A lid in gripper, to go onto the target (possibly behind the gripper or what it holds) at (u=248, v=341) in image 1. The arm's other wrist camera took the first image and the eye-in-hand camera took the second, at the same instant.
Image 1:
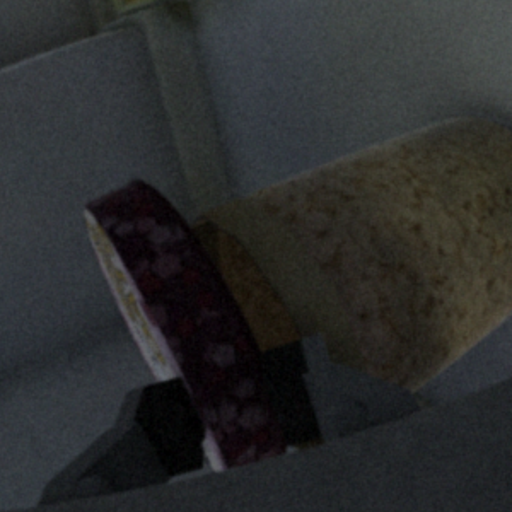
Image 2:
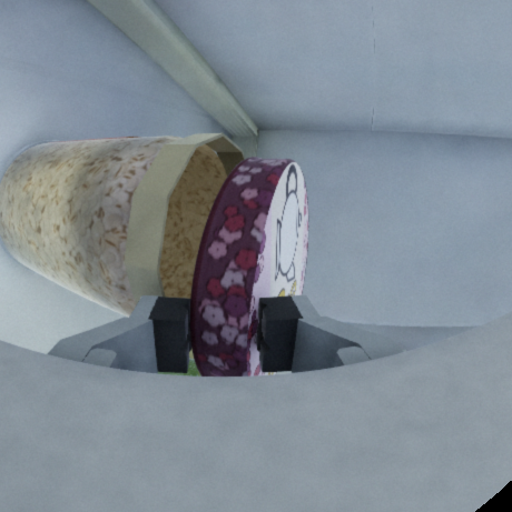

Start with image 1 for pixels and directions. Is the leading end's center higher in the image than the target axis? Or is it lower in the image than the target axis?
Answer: higher
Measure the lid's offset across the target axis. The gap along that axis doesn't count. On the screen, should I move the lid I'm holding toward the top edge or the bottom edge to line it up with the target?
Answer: bottom
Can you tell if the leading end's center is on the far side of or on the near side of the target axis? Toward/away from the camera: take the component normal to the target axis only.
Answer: near side
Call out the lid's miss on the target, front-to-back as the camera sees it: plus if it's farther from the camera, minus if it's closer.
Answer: -6 mm
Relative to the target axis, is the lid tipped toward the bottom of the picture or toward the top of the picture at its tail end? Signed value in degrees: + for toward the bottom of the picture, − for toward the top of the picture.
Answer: 1
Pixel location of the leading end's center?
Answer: (199, 324)
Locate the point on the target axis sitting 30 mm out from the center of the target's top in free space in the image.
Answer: (172, 382)
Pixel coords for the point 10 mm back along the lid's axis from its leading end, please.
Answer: (172, 338)
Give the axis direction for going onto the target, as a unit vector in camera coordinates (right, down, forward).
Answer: [0.86, -0.43, 0.26]
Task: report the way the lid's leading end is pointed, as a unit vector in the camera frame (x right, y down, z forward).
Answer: [0.86, -0.45, 0.26]
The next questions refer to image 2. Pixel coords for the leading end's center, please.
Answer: (248, 273)
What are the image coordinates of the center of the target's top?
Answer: (221, 239)
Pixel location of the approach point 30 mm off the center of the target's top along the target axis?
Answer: (286, 247)
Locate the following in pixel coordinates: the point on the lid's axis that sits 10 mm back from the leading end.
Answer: (270, 276)
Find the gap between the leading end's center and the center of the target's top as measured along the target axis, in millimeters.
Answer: 14 mm
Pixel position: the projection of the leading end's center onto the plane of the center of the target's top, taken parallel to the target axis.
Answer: (220, 268)
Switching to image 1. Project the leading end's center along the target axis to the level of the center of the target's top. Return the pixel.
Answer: (235, 306)
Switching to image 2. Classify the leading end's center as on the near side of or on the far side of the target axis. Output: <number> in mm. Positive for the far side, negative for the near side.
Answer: 5
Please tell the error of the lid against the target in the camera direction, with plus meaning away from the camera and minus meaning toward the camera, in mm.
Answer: +5 mm
